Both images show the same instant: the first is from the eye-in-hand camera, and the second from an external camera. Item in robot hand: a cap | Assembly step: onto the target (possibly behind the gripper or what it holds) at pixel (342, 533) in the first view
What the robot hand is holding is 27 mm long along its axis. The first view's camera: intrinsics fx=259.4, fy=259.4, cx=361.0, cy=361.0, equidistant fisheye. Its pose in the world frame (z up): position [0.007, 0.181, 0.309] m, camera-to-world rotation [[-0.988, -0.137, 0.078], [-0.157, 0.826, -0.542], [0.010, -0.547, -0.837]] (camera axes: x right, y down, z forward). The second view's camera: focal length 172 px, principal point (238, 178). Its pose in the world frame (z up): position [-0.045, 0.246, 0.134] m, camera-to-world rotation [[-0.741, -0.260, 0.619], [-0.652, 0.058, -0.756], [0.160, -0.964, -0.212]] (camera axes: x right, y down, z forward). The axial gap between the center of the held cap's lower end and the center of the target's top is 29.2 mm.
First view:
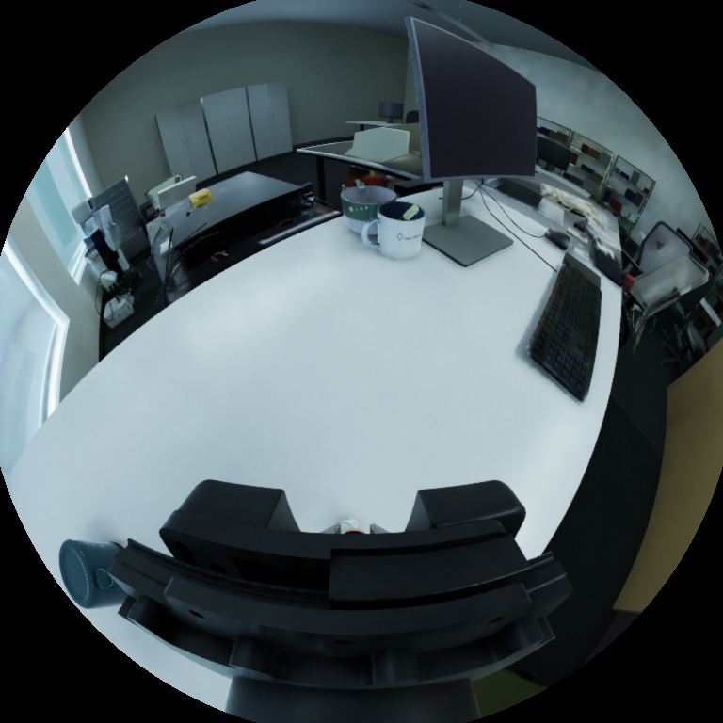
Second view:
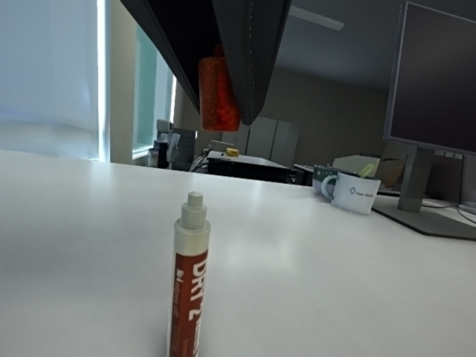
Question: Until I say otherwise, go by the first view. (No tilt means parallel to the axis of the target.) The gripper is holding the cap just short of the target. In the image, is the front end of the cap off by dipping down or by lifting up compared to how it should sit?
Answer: up
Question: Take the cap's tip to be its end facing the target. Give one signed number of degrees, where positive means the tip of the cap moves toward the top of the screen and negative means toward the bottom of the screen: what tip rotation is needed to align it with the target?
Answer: -8
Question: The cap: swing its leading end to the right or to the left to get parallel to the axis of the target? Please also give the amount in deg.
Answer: 3° left
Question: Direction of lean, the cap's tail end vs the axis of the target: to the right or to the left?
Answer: left
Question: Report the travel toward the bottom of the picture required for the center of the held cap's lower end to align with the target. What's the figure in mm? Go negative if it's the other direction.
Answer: -0.8
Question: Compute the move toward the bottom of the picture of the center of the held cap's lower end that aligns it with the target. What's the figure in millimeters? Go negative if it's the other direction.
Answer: -0.8
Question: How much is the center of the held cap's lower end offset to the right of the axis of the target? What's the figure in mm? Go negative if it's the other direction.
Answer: 10.0
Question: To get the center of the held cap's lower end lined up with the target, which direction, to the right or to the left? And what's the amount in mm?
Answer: 10.0 mm left
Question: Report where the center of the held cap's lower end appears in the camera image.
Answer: (355, 538)
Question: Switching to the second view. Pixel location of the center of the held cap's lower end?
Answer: (220, 130)
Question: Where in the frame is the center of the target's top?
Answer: (195, 193)
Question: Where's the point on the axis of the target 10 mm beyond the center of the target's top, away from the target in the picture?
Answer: (198, 172)
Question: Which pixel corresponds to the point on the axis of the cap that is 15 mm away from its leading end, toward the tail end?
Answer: (221, 87)
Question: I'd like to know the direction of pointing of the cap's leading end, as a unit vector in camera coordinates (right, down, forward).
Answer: [-0.04, 0.95, 0.30]
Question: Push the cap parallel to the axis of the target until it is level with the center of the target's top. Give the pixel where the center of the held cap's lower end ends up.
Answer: (210, 200)
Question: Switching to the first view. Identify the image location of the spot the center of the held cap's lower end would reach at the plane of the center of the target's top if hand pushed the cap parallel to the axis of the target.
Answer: (355, 534)
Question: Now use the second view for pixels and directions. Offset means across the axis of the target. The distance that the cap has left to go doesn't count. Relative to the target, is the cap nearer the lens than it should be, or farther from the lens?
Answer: Nearer
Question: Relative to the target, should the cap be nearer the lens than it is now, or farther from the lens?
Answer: Farther
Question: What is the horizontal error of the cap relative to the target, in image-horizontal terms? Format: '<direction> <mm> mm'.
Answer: right 7.0 mm
